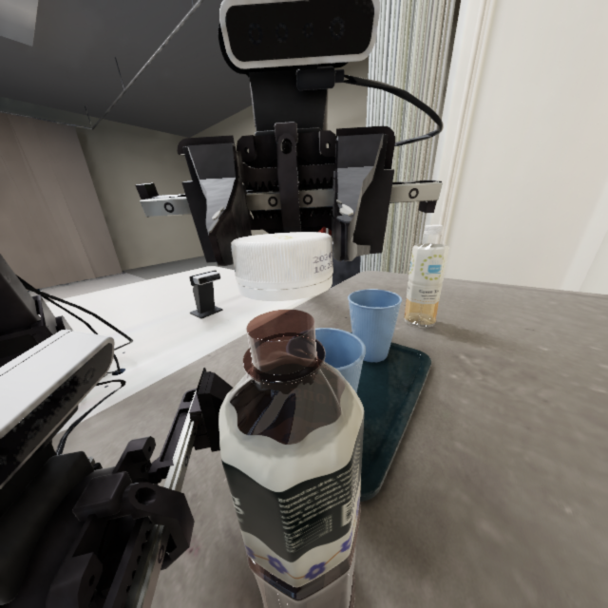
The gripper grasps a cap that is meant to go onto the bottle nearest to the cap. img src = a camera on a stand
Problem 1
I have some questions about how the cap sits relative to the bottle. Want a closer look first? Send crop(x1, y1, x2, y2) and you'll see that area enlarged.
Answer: crop(180, 220, 360, 400)
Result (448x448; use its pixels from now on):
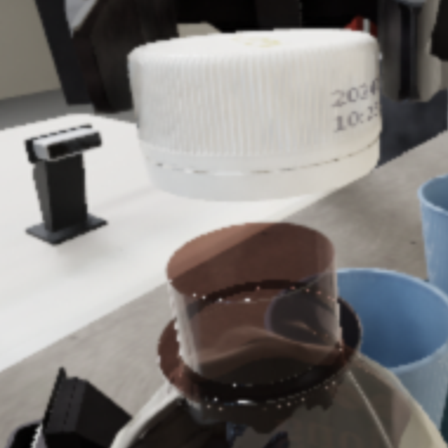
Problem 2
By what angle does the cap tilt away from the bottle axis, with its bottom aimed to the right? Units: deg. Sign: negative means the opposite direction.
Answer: 0
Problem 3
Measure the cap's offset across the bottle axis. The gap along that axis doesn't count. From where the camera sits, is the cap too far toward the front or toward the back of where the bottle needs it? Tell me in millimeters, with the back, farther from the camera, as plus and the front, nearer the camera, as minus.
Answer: -2.5 mm
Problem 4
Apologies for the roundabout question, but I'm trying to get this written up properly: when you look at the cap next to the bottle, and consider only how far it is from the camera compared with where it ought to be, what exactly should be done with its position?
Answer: Move it farther from the camera
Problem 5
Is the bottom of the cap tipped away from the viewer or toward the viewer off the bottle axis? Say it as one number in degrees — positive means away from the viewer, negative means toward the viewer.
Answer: 0
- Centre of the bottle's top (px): [251, 254]
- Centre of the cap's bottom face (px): [264, 160]
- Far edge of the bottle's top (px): [249, 221]
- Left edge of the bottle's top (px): [164, 264]
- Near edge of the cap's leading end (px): [270, 201]
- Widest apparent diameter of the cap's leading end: 232 px
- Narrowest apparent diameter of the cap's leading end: 69 px
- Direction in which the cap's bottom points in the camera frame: [0.05, 0.93, 0.37]
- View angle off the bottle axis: 64°
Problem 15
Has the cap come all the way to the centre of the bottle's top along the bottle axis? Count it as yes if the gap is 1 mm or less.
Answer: No
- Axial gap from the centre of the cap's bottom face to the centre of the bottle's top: 14.6 mm
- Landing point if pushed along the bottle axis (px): [273, 260]
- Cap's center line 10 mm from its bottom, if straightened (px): [257, 83]
